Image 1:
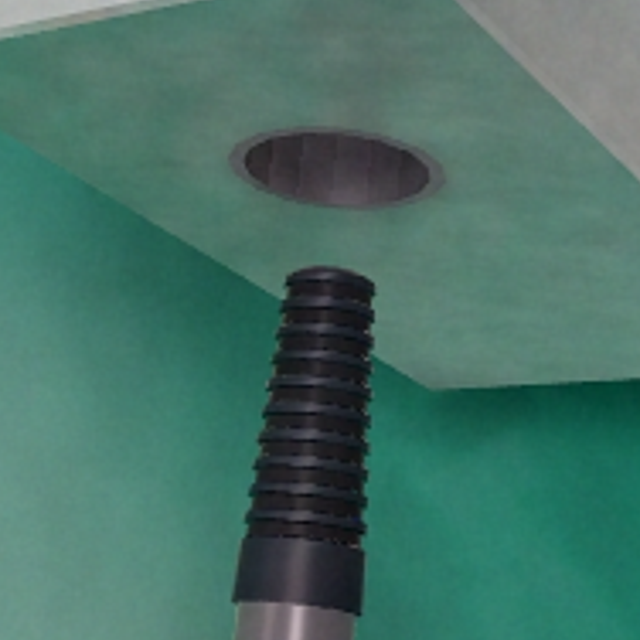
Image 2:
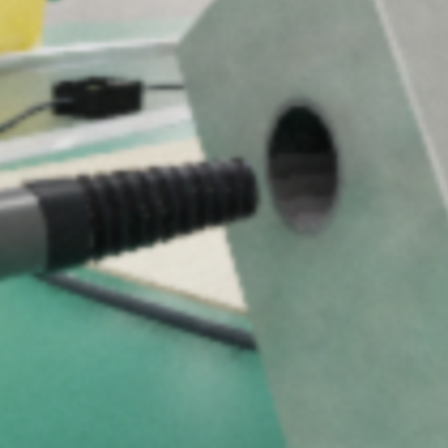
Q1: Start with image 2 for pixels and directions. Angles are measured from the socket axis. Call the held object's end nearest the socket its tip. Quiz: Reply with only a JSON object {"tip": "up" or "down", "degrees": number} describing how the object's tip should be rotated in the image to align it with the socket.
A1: {"tip": "down", "degrees": 4.5}

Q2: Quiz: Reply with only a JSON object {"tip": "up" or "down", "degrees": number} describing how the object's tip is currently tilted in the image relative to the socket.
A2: {"tip": "up", "degrees": 4.5}

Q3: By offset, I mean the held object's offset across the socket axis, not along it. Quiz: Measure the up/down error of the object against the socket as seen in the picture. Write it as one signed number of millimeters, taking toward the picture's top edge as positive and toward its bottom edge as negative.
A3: -2 mm

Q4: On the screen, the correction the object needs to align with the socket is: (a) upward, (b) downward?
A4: (a) upward

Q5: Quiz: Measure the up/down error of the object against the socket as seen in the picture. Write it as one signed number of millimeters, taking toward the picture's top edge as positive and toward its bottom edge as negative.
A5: -2 mm
